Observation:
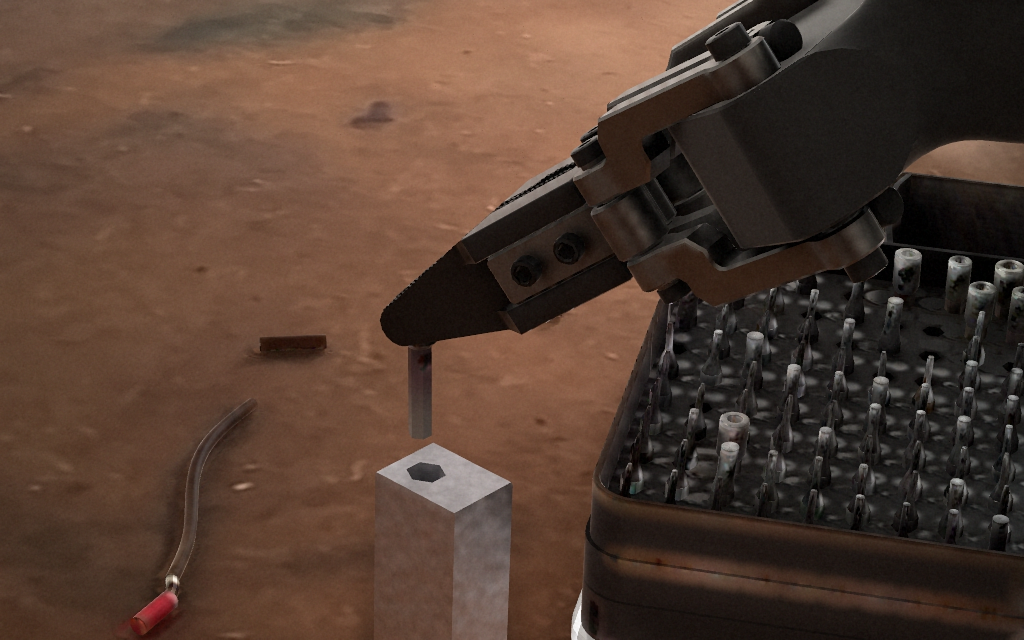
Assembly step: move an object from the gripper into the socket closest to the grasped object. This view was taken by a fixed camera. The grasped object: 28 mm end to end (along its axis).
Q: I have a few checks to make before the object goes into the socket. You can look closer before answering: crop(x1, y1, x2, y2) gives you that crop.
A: crop(340, 260, 570, 490)
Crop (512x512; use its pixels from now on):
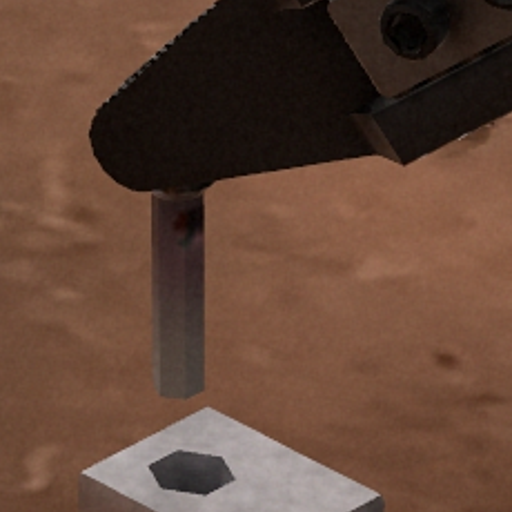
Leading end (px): (178, 387)
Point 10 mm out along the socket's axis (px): (193, 372)
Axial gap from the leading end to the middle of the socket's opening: 7.6 mm
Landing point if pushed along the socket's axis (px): (177, 462)
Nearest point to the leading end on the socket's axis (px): (193, 396)
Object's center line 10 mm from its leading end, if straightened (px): (180, 286)

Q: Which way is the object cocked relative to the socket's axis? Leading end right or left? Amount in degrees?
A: 1 degree right

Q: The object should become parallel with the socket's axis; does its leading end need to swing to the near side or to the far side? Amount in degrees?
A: 2 degrees to the far side

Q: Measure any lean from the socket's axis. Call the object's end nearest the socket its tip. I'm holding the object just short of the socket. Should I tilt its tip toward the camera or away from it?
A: Away from the camera.

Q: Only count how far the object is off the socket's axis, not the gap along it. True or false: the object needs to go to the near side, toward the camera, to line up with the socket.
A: True

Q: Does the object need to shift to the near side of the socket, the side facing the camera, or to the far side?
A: near
